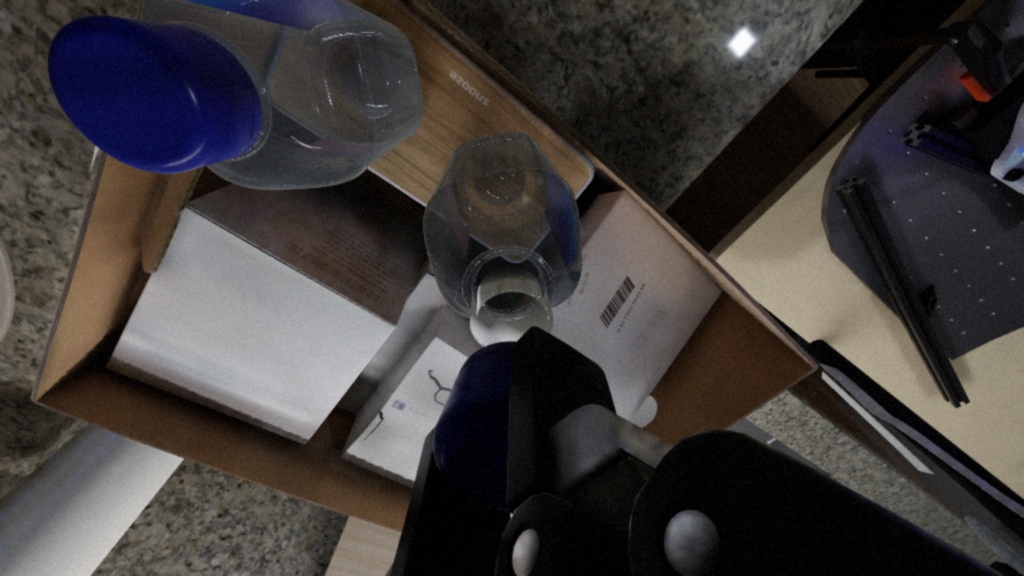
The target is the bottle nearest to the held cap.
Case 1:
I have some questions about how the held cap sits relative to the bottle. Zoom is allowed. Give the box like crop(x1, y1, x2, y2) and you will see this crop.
crop(320, 140, 640, 460)
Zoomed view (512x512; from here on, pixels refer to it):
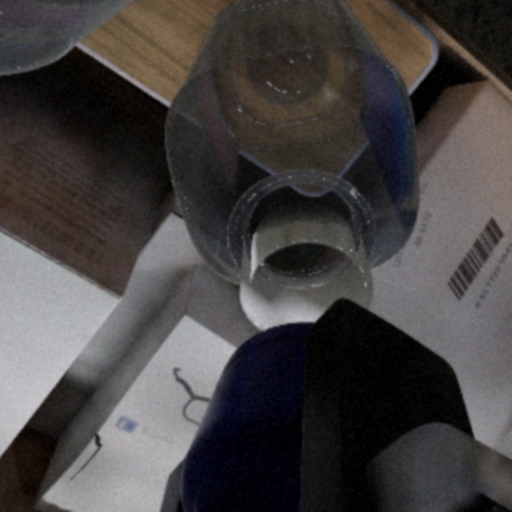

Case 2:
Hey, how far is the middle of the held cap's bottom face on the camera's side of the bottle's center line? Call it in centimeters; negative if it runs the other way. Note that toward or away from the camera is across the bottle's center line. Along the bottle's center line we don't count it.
-0.40

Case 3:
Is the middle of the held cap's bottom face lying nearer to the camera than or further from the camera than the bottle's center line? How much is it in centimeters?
further, 0.40 cm

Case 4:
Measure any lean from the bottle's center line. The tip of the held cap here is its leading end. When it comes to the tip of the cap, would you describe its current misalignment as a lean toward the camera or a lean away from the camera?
Away

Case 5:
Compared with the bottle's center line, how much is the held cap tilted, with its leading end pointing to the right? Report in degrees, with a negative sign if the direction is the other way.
+11

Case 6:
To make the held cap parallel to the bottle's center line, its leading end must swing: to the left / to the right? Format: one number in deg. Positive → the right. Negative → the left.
-11
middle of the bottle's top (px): (306, 292)
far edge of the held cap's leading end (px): (318, 481)
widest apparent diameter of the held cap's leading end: 197 px
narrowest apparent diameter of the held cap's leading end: 157 px
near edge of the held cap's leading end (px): (310, 320)
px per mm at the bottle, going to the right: 5.3
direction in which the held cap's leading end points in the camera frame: [0.14, -0.38, 0.91]
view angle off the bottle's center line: 35°
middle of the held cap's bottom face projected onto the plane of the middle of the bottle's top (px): (307, 310)
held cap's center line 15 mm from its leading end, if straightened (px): (321, 489)
